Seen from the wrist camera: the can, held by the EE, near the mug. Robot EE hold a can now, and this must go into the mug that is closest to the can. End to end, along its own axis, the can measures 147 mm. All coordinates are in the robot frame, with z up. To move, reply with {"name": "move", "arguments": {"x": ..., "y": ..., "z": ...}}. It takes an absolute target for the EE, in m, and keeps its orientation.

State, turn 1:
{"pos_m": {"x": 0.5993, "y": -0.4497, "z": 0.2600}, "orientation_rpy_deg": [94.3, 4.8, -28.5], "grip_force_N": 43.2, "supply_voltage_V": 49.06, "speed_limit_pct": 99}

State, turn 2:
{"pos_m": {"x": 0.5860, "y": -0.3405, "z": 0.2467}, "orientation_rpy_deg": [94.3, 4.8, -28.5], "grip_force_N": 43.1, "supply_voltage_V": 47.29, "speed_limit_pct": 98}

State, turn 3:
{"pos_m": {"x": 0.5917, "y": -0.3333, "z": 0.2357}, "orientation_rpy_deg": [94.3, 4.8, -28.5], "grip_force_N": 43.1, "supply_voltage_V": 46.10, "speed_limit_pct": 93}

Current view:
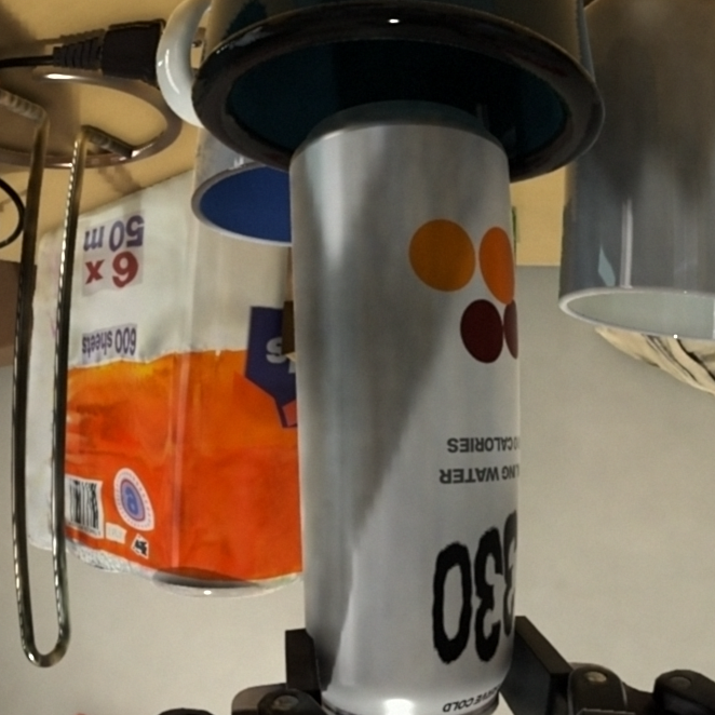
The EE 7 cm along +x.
{"name": "move", "arguments": {"x": 0.6617, "y": -0.3333, "z": 0.2357}}
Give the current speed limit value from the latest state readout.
93%
